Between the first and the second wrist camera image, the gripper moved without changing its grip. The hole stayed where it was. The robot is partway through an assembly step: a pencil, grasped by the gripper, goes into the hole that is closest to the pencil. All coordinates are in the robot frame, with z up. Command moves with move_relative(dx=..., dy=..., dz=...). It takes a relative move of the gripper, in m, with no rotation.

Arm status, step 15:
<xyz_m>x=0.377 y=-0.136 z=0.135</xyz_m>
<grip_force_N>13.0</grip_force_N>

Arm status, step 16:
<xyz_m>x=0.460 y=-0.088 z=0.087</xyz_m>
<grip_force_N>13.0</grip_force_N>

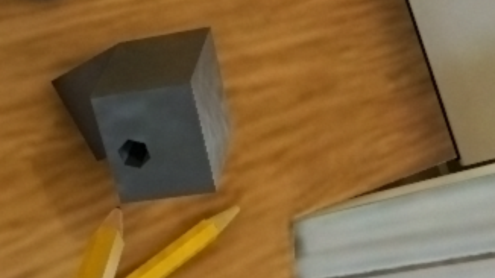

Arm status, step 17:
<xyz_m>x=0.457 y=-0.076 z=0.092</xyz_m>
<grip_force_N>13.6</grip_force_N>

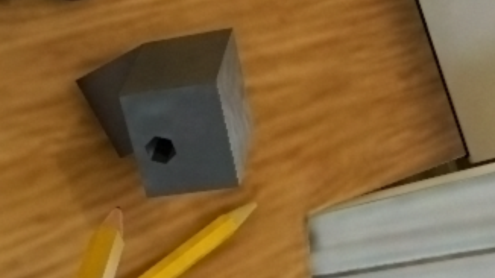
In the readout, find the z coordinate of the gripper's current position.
0.092 m
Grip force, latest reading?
13.6 N
